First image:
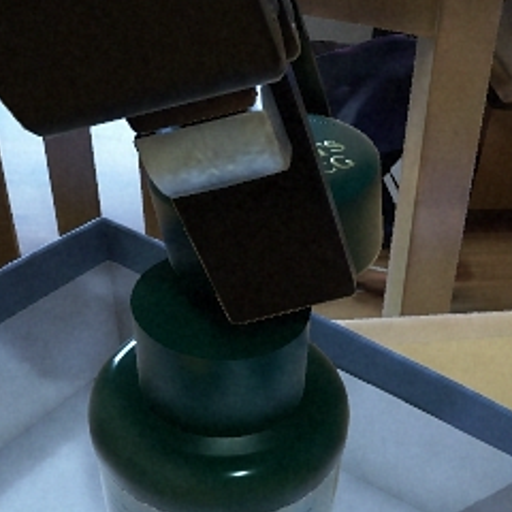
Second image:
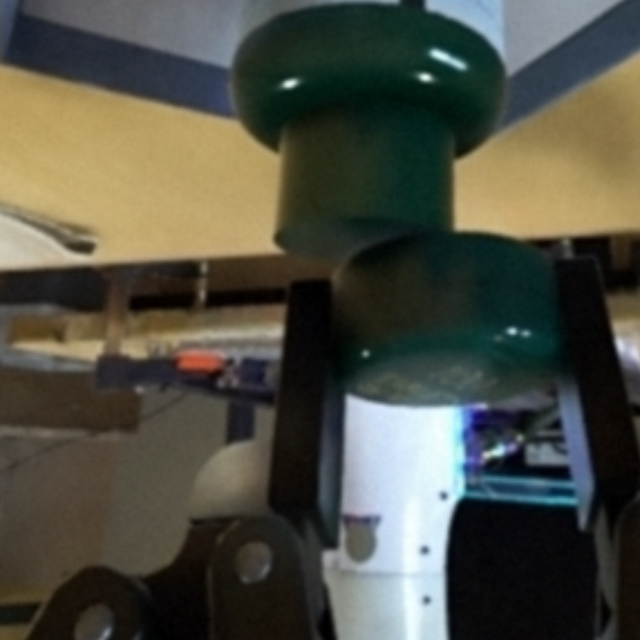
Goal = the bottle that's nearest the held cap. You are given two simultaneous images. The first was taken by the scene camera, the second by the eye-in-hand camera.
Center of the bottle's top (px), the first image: (223, 301)
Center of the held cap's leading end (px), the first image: (277, 244)
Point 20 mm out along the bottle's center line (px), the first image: (222, 202)
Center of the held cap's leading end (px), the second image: (442, 278)
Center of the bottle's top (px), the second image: (364, 244)
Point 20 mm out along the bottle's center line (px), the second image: (360, 366)
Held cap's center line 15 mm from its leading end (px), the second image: (449, 362)
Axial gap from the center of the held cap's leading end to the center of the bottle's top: 4.0 mm
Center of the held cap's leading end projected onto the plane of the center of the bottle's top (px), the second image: (442, 257)
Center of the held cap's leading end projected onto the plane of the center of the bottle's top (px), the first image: (277, 261)

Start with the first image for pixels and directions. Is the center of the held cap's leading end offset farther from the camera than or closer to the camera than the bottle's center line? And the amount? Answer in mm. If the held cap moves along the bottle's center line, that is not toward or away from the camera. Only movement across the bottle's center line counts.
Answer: Farther, 12.9 mm

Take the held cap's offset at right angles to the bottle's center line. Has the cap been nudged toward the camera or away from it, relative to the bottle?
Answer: Away from it

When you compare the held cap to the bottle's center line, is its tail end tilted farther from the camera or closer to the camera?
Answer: Farther

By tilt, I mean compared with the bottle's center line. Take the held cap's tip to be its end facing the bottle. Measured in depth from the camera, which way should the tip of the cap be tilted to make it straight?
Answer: Away from the camera

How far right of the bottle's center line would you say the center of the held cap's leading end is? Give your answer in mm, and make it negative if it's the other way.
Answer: 9.4
